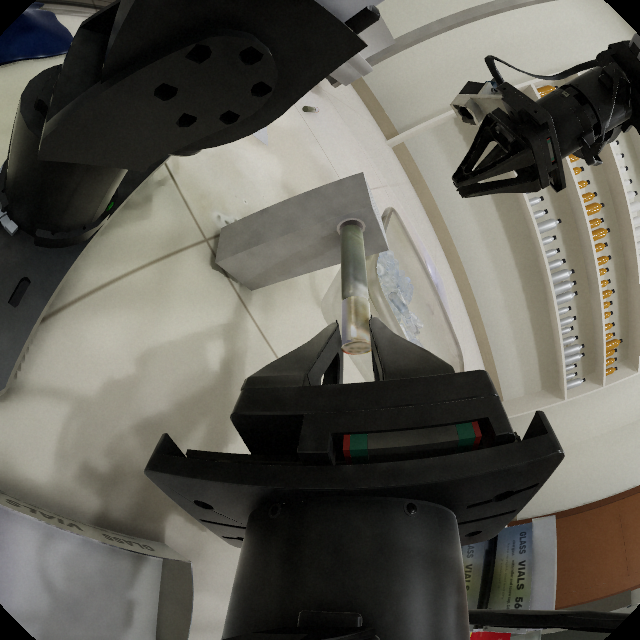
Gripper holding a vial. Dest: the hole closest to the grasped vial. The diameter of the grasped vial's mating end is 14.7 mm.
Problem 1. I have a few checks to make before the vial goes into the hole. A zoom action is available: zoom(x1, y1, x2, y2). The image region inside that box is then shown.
zoom(300, 190, 410, 300)
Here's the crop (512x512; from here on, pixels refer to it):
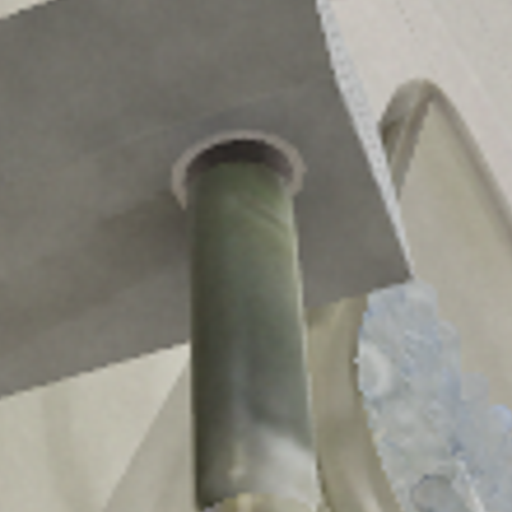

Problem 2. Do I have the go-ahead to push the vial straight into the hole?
No. Tilt the vial's back end 4 deg to the right and 6 deg further from the camera, pivoting on its leading end. Move the vial 2.3 mm nearer to the camera. Then guide it straight in.

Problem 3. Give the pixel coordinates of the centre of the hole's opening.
(238, 177)

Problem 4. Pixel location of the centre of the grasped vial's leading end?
(238, 195)

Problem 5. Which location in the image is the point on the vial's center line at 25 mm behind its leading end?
(246, 328)

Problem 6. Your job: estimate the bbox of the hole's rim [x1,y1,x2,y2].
[182, 139, 293, 213]

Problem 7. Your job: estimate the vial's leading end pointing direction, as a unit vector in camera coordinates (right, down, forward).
[0.03, -0.86, 0.51]

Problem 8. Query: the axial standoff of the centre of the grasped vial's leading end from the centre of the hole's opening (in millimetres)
1.3

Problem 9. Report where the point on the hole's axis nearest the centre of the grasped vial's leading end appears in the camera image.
(239, 184)

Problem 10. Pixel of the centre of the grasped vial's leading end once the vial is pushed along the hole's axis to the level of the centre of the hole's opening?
(237, 188)

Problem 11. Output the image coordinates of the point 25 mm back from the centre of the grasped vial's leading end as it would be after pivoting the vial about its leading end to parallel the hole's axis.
(261, 339)

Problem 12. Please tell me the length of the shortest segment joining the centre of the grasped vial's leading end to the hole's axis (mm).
2.3
